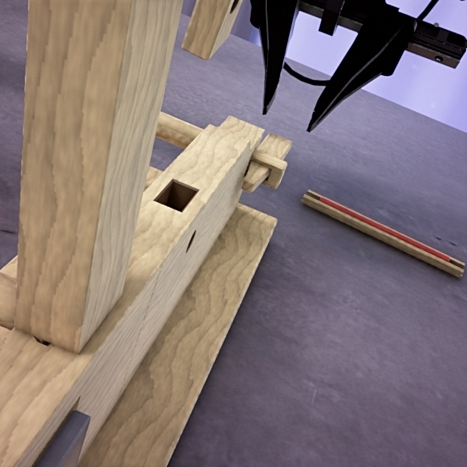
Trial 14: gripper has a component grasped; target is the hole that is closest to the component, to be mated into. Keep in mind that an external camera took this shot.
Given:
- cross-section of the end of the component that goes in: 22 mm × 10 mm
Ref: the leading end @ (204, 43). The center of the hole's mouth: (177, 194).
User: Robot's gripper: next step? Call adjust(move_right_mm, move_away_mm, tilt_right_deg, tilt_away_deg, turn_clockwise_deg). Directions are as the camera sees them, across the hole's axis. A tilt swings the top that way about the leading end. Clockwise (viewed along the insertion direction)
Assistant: adjust(6.8, 7.0, -3, 13, 0)
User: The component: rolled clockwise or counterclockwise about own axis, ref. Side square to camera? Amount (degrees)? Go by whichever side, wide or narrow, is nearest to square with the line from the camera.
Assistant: 11° clockwise
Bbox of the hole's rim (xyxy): [153, 178, 199, 212]
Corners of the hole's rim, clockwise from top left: (173, 178), (199, 189), (181, 212), (153, 200)
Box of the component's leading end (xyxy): [179, 25, 228, 63]
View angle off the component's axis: 62°
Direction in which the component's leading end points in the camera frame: [-0.34, 0.68, 0.66]
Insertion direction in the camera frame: [-0.31, 0.82, 0.47]
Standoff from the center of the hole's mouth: 60.9 mm
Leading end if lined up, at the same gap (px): (225, 44)
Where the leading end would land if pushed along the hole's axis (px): (157, 197)
